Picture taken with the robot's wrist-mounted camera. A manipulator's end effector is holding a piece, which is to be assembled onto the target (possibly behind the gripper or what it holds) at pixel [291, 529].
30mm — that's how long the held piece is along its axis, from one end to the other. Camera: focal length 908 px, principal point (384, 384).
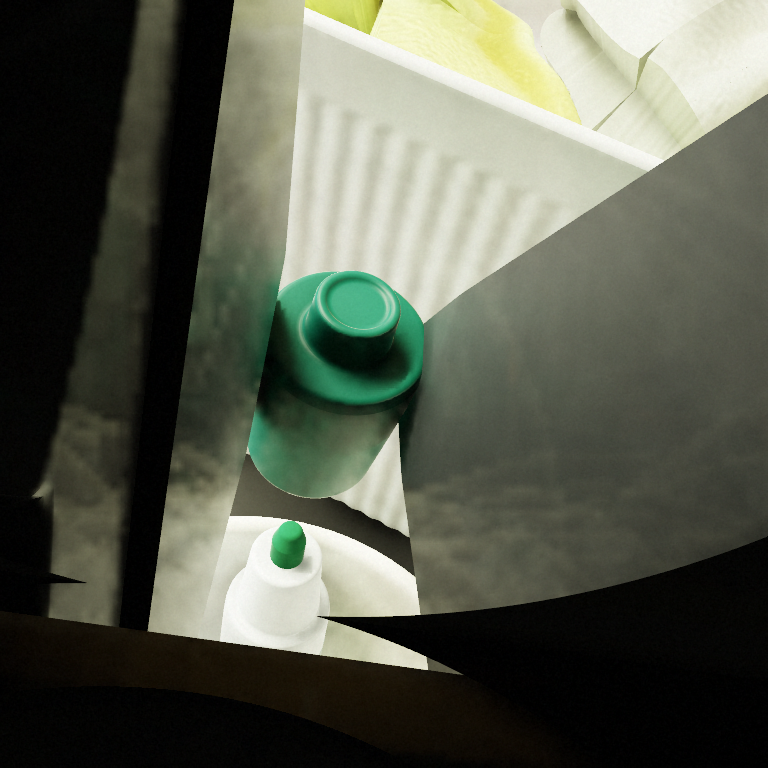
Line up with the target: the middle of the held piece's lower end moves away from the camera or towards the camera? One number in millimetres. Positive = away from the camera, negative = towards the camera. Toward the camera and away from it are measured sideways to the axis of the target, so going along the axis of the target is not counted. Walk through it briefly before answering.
Bottom at (310, 443), target at (291, 529)
Gap along the axis ≈ 19.5 mm
Pushed straight on, it lands at (296, 513)
Its miss has a component of 17.1 px away from the camera
Scale that way ≈ 6.0 px/mm
Offset = 17.1 / 6.0 = 2.8 mm
So: -2.8
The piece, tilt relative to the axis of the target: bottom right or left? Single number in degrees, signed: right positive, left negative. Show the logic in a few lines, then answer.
Bottom at (310, 443)
20 mm back along its center line: (338, 353)
If it were straight, that would be at (330, 350)
The difference has a component of 9.2 px right
At about 8.67 px/mm, that's 9.2 / 8.67 = 1.1 mm
Its top leans asin(1.1 / 20) = 3° that way, so its bottom points left
So: -3
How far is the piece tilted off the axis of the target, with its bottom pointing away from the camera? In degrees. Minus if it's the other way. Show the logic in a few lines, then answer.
If it were straight, the piece would be seen about 33° from end-on
It's seen about 33° from end-on
Its top leans 33 - 33 = 0°
So: 0
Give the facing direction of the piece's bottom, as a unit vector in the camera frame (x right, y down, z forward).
[-0.22, 0.57, 0.79]
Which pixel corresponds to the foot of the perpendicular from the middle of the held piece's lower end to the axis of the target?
(305, 460)
